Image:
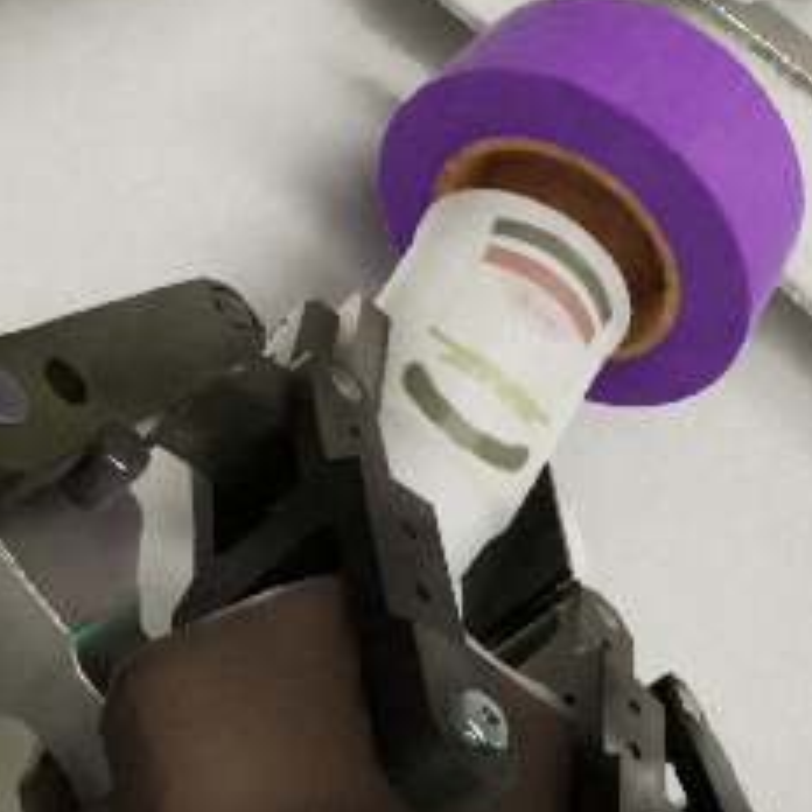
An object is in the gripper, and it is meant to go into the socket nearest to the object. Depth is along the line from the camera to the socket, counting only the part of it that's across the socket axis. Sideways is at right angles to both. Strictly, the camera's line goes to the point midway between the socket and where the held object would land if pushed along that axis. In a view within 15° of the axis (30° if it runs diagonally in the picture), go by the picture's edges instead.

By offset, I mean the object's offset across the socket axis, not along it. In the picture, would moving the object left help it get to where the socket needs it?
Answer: No
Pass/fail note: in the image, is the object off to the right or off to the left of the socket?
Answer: Off to the left
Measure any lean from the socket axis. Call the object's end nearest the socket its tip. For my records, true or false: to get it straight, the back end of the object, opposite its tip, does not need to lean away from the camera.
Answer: True
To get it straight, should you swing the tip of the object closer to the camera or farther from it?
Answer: farther
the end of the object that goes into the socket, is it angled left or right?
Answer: left
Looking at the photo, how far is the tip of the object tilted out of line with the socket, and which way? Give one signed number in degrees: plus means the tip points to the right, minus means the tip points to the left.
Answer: -5.4°
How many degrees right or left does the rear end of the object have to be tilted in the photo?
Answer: 5.4° left.
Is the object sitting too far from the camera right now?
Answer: Yes
